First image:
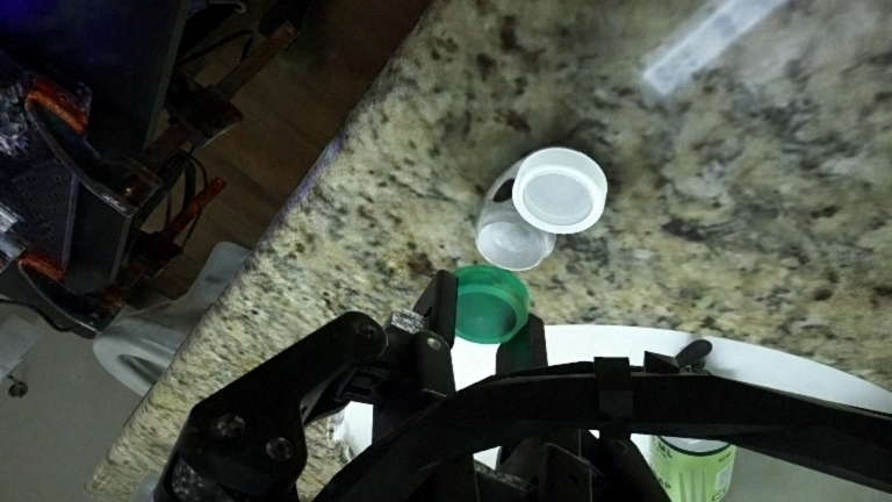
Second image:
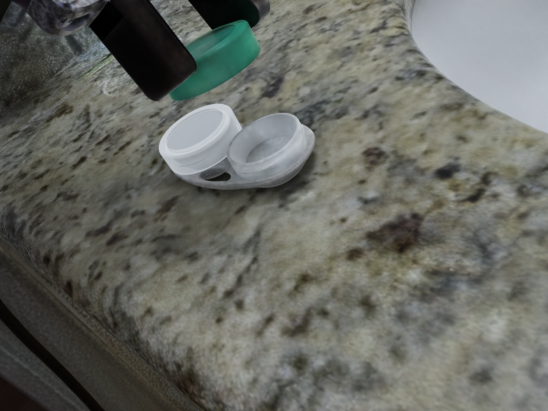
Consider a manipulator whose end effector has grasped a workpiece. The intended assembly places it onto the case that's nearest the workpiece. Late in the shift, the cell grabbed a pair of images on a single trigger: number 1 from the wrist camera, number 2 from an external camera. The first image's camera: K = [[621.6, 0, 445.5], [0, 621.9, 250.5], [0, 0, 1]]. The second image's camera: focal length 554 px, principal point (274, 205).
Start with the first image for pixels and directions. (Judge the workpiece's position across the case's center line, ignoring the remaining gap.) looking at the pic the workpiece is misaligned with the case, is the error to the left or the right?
to the left
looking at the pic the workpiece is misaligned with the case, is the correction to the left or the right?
to the right
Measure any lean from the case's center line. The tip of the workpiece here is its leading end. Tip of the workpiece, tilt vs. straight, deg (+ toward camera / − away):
-5°
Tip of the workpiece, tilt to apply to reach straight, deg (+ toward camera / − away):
5°
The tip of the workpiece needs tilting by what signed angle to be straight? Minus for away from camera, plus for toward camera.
+5°
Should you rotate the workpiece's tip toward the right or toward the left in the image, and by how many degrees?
Toward the right, 7°
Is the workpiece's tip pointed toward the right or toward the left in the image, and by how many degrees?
Toward the left, 7°
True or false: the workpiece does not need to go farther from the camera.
False
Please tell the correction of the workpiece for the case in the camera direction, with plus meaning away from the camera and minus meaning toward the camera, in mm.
+1.7 mm
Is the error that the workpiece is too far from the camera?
No
